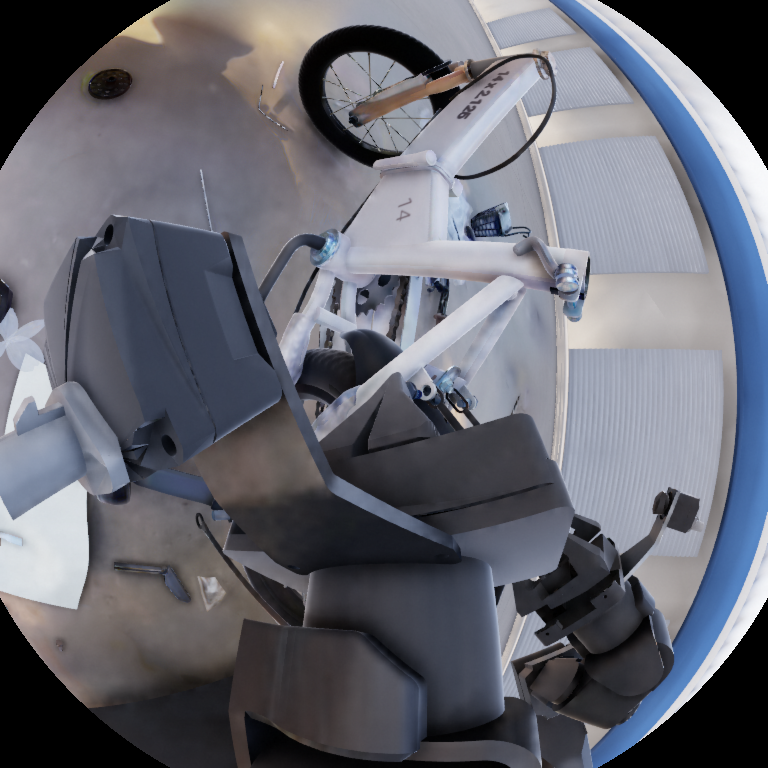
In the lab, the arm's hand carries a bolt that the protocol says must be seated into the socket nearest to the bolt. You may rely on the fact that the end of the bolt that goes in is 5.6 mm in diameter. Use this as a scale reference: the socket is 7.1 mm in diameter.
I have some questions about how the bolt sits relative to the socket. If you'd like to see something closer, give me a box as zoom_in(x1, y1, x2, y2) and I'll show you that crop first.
zoom_in(360, 330, 460, 430)
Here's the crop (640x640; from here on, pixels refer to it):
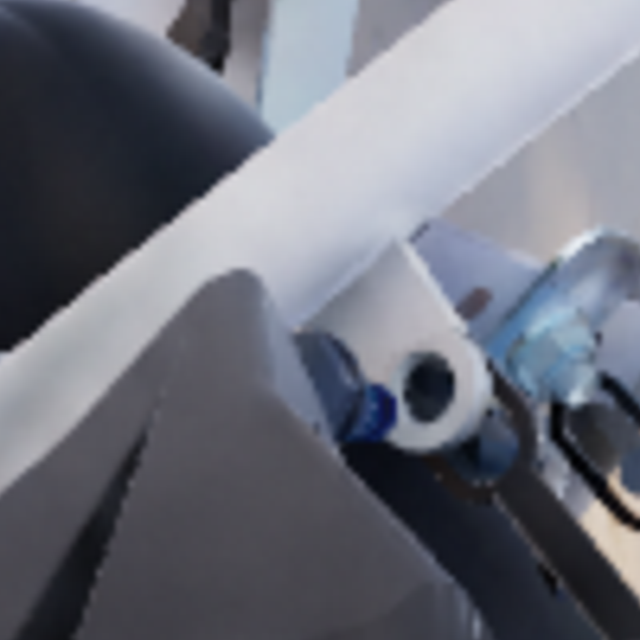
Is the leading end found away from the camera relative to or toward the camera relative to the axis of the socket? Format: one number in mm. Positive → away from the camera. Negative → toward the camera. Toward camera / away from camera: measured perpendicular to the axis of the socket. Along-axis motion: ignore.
3
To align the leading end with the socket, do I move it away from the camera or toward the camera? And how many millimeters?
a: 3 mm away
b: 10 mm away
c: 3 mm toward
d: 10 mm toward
c
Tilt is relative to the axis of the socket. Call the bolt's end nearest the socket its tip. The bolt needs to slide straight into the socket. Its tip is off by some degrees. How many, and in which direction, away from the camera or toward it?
11 degrees, away from the camera.
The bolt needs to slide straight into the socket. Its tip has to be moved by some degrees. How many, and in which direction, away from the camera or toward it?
11 degrees, toward the camera.
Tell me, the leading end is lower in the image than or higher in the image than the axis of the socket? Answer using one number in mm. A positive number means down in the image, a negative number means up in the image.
3
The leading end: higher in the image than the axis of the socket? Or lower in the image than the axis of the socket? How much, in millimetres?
Lower, 3 mm
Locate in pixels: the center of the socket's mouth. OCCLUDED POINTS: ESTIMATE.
(421, 388)
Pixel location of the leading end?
(370, 412)
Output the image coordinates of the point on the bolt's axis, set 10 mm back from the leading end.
(332, 403)
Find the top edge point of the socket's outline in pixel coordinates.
(431, 351)
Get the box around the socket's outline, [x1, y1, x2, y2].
[389, 351, 454, 424]
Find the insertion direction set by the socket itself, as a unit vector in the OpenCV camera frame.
[0.60, 0.15, 0.79]
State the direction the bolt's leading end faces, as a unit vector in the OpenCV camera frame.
[0.45, 0.12, 0.89]
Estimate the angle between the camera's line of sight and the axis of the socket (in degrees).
30°
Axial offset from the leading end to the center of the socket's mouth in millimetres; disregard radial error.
3 mm
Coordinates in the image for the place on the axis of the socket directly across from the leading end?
(406, 384)
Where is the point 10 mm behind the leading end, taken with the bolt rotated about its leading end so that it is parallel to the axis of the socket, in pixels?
(314, 398)
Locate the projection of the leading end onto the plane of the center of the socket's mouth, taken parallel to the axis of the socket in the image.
(385, 416)
